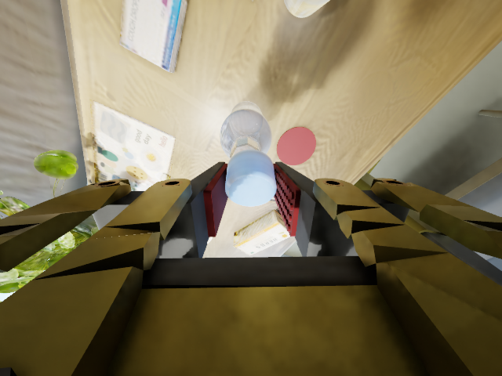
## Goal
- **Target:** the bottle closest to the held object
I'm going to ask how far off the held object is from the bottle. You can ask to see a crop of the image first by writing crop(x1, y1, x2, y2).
crop(200, 100, 300, 200)
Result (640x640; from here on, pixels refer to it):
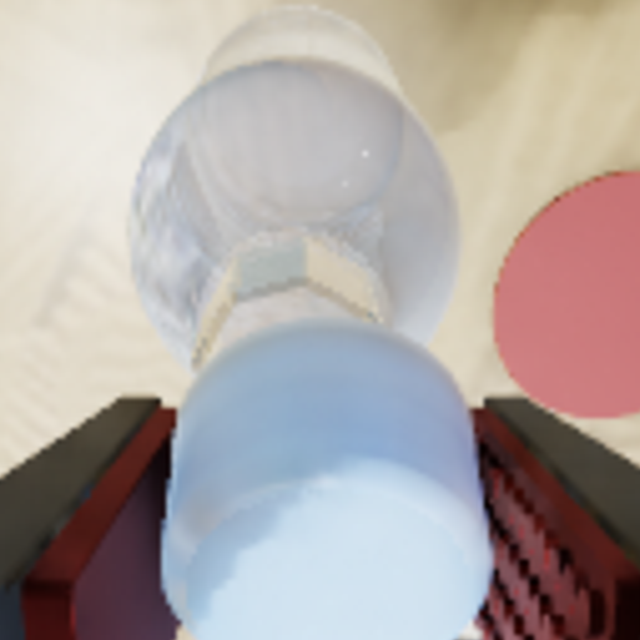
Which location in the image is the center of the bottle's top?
[293, 376]
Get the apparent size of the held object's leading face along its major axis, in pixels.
295
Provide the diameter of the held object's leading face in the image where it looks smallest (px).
230
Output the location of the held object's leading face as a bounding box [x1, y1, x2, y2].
[176, 311, 470, 541]
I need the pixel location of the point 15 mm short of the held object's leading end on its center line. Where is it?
[326, 537]
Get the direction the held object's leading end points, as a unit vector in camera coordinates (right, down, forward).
[-0.02, -0.73, 0.68]
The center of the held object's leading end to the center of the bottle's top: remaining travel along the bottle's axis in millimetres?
23 mm
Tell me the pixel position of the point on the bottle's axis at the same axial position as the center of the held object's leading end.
[291, 457]
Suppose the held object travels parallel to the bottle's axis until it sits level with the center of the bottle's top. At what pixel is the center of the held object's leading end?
[320, 360]
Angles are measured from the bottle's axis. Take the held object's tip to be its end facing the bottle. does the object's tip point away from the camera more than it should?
no
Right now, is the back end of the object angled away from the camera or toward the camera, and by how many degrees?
Away from the camera, 13 degrees
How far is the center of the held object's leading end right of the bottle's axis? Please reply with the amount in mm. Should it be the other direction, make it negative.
+4
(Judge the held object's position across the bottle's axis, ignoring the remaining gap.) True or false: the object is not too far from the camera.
True
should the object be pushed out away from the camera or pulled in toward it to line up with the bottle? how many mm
pushed out away from the camera, 2 mm
